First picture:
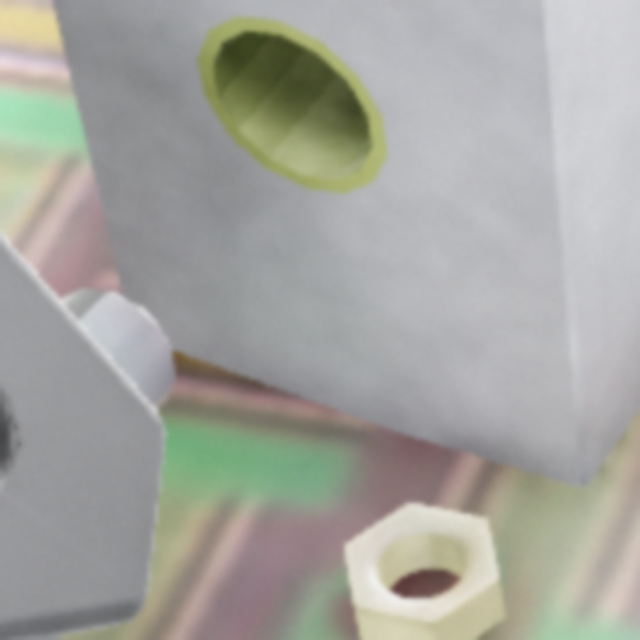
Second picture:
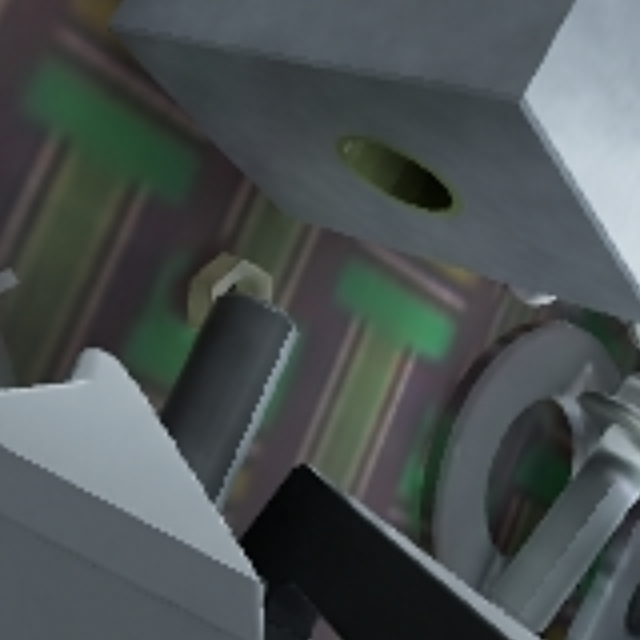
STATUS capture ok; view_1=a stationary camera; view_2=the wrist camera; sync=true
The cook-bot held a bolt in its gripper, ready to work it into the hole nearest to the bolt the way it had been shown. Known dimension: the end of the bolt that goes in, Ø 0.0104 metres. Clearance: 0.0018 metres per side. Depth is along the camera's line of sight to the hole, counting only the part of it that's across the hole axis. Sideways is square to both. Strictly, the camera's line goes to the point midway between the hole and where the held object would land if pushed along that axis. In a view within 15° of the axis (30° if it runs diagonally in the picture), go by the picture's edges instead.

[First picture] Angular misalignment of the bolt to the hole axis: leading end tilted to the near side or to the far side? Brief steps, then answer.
If it were straight, the bolt would be seen about 59° from end-on
It's seen about 53° from end-on
Its rear end leans 59 - 53 = 6° to the near side, so its leading end points to the far side
Answer: far side
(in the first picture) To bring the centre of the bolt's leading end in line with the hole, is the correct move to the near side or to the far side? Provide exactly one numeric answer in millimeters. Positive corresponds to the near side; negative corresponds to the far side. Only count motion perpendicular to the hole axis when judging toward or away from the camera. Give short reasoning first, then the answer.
The first picture: leading end at [125, 338], hole at [291, 106]
The second picture: leading end at [260, 308], hole at [398, 176]
Let g be the gap along the axis, d the offset away from the first picture's camera, and s the offset to the right in the first picture
s ≈ 1.5 mm
In the first picture it looks 20.7 mm out along the axis: 0.8 g + 0.6 d = 20.7
In the second picture it looks -6.1 mm across the axis (right is positive): -1.0 d + 0.06 s = -6.1
Solving: g = 21.2 mm, d = 6.2 mm
Answer: 6.2
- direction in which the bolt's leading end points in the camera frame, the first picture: [0.51, -0.63, 0.59]
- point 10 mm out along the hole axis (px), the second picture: [357, 249]
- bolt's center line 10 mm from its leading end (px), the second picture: [223, 388]
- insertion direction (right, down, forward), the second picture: [0.51, -0.80, 0.30]
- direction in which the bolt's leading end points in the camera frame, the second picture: [0.42, -0.82, 0.39]
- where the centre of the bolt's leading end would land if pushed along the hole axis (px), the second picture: [349, 155]
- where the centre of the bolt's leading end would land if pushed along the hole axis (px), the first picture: [275, 157]
